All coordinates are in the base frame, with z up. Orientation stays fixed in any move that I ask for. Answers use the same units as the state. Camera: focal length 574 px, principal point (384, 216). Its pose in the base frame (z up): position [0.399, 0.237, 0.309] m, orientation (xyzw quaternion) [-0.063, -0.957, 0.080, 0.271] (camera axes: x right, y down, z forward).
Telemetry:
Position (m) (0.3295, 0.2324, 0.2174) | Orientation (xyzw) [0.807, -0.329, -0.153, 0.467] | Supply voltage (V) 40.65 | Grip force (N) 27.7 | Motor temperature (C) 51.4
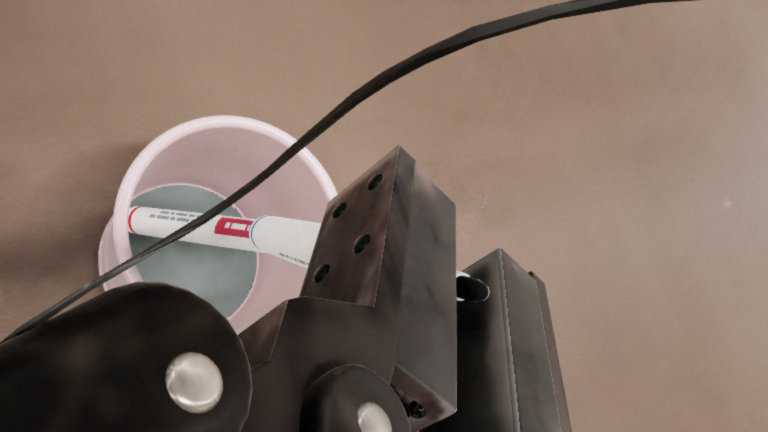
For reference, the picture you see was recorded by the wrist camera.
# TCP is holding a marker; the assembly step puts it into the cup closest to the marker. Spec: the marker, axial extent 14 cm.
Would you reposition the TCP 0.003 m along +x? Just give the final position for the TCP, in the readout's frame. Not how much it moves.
(0.3325, 0.2324, 0.2174)
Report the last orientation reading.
[0.807, -0.329, -0.153, 0.467]
